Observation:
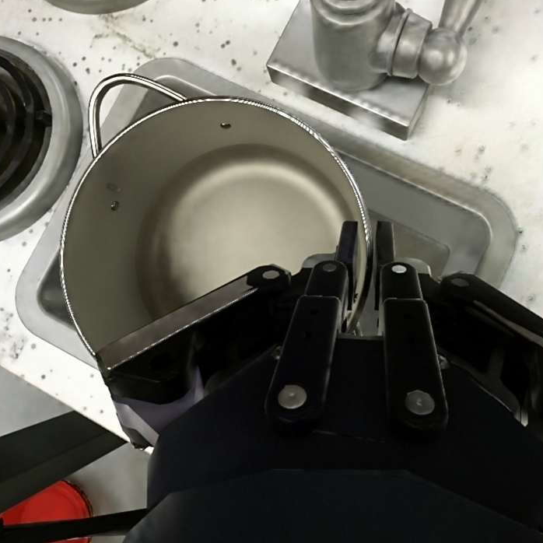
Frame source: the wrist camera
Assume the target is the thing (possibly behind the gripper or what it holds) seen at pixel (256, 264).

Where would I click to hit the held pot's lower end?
[254, 258]

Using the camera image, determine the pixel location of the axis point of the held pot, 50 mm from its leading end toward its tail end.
[222, 254]

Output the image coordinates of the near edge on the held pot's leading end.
[344, 290]

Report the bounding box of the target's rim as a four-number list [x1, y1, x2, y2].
[29, 69, 500, 493]

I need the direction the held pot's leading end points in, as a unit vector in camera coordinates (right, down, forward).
[0.07, 0.04, 1.00]

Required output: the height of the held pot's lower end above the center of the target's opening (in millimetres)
8.2 mm

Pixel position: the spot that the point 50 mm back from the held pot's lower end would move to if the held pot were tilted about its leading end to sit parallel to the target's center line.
[221, 245]

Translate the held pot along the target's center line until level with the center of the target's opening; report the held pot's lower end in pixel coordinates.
[259, 259]

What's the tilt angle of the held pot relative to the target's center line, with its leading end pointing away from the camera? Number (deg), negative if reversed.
2

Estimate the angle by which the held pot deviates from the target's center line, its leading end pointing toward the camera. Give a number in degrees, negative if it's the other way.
-2

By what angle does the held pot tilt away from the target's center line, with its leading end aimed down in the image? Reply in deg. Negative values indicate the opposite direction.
-4

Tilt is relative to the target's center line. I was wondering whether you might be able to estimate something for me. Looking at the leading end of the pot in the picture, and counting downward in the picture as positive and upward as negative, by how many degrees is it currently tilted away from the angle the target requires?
-4°

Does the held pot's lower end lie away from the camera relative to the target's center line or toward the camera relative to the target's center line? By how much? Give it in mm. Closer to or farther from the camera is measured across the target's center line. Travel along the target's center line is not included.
toward, 0.5 mm
